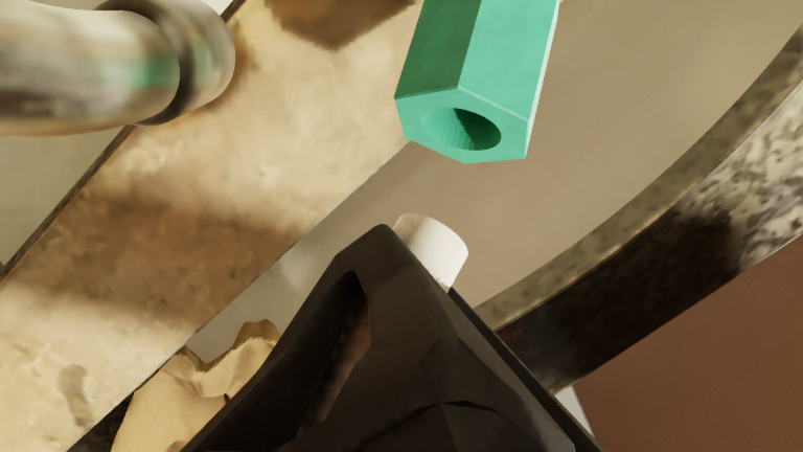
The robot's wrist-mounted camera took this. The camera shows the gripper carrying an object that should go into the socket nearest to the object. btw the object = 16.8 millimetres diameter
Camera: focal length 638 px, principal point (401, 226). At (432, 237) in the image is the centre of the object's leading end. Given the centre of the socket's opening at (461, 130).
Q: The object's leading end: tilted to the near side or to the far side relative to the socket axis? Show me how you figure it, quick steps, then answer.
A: If it were straight, the object would be seen about 72° from end-on
It's seen about 66° from end-on
Its rear end leans 72 - 66 = 6° to the near side, so its leading end points to the far side
Final answer: Far side

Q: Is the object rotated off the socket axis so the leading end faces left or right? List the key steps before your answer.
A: Leading end at (432, 237)
20 mm back along its center line: (387, 315)
If it were straight, that would be at (408, 326)
The difference has a component of 23.4 px left
At about 4.88 px/mm, that's 23.4 / 4.88 = 4.8 mm
Its rear end leans asin(4.8 / 20) = 14° that way, so its leading end points right
Final answer: Right

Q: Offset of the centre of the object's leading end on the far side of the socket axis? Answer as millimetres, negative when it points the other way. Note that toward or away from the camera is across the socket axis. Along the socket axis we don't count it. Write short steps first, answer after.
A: Leading end at (432, 237), socket at (461, 130)
Gap along the axis ≈ 27.0 mm
Pushed straight in, it lands at (462, 129)
Its miss has a component of 0.4 px to the near side
Scale that way ≈ 2.08 px/mm
Offset = 0.4 / 2.08 = 0.2 mm
Final answer: -0.2
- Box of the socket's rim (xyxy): [421, 107, 501, 150]
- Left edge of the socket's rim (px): (421, 119)
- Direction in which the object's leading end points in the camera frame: [0.48, -0.78, 0.40]
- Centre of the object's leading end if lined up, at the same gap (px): (432, 237)
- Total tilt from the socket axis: 15°
